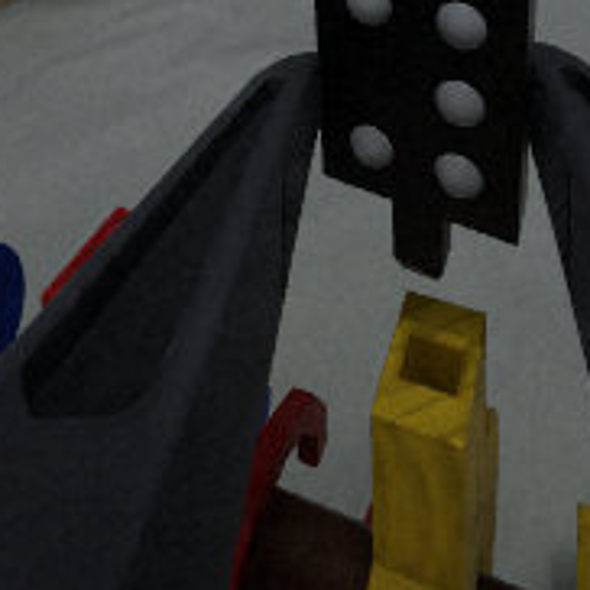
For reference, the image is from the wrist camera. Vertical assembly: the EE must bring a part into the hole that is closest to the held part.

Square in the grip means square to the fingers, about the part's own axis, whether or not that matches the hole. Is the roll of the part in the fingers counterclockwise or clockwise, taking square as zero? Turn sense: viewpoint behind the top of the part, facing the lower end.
clockwise

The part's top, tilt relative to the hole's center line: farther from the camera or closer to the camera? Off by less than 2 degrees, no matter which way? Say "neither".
closer

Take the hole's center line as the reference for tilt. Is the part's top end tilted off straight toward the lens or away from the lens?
Toward the lens, 7.7 degrees.

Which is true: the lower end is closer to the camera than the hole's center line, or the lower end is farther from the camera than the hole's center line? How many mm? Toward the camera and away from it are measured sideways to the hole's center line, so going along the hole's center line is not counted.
farther, 0.4 mm
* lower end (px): [422, 264]
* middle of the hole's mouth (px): [432, 358]
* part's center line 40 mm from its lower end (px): [422, 45]
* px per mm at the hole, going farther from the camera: 7.4
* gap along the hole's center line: 15.8 mm
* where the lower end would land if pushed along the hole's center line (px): [422, 355]
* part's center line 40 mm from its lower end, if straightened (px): [421, 20]
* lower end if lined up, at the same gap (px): [432, 266]
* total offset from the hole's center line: 1.6 mm
